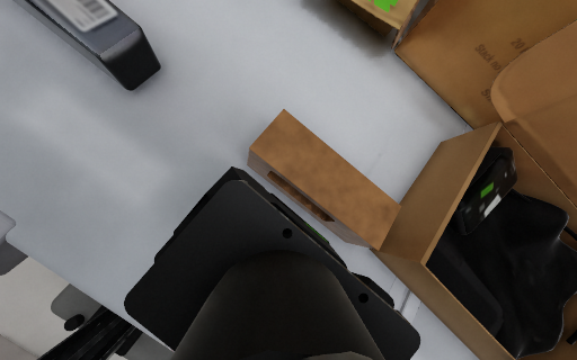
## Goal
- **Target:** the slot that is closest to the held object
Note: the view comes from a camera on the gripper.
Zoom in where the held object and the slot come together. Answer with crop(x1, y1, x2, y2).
crop(240, 140, 400, 300)
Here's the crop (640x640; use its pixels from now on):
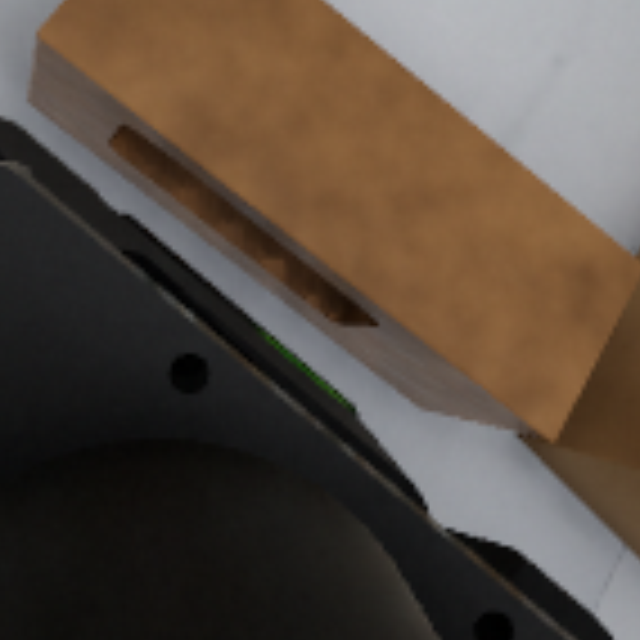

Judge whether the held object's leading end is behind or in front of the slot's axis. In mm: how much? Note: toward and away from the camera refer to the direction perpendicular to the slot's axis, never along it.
Can't tell exactly from this view: probably between 13 mm in front and 5 mm behind. I'd look again from closer, or from another side.

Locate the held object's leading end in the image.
(233, 310)

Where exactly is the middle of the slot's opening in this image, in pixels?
(238, 231)

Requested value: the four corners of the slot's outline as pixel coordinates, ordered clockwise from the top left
(123, 119), (386, 327), (335, 324), (106, 145)

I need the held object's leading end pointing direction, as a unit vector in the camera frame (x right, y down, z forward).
[0.62, -0.73, 0.29]

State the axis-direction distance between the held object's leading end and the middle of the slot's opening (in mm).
17 mm

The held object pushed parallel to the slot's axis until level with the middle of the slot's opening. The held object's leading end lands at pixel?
(274, 251)
